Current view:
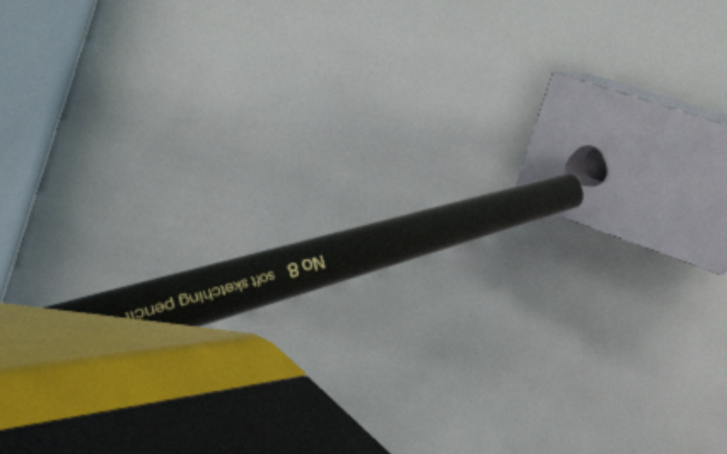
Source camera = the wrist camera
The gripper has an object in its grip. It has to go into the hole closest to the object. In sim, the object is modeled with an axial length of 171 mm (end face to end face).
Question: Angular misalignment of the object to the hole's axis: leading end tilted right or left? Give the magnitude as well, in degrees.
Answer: 9.7 degrees right
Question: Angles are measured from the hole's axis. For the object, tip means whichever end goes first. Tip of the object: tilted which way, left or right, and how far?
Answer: 9.7° to the right
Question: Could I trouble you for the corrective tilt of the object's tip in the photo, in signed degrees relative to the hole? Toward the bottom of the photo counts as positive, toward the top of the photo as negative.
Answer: +3.3°
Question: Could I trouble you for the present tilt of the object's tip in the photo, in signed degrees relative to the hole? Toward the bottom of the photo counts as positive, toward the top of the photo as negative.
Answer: -3.3°
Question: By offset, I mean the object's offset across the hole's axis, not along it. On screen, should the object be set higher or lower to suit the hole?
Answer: higher
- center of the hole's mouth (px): [586, 167]
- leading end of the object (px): [566, 191]
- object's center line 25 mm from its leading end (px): [508, 208]
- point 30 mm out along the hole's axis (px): [549, 175]
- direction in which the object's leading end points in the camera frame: [0.64, -0.11, 0.76]
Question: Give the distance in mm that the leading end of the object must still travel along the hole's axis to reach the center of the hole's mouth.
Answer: Can't tell exactly when looking along the axis: probably 17 to 44 mm. A side view would help.
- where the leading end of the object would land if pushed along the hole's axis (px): [600, 182]
